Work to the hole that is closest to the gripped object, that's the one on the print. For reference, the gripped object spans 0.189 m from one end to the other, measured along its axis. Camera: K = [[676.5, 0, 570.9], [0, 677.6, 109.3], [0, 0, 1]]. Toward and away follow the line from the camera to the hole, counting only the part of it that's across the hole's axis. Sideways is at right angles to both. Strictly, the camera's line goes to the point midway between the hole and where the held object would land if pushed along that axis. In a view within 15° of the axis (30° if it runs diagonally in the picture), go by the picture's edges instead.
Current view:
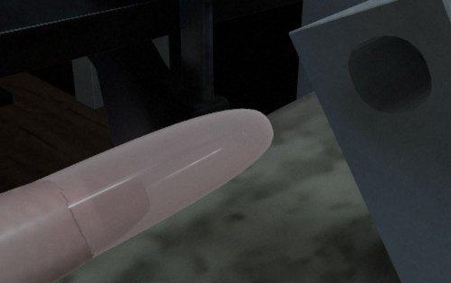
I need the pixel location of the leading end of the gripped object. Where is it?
[257, 126]
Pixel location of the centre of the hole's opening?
[389, 75]
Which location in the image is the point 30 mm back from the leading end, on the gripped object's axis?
[28, 236]
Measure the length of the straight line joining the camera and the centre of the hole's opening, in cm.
10.9 cm
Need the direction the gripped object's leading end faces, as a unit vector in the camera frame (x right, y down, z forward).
[0.35, -0.34, 0.87]
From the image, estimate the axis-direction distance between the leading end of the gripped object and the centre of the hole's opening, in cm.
1.8 cm
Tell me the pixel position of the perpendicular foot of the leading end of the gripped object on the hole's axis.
[309, 122]
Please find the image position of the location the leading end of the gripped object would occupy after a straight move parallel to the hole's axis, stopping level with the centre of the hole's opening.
[341, 80]
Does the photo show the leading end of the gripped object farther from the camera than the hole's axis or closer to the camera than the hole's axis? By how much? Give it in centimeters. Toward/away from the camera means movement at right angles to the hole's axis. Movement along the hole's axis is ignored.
Farther, 0.9 cm
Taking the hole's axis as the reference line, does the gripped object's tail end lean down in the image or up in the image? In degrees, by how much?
Up, 2 degrees
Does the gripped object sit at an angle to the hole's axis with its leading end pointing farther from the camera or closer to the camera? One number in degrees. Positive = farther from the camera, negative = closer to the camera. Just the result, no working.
1
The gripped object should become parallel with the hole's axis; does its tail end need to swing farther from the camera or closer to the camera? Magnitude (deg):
Farther, 1 degree
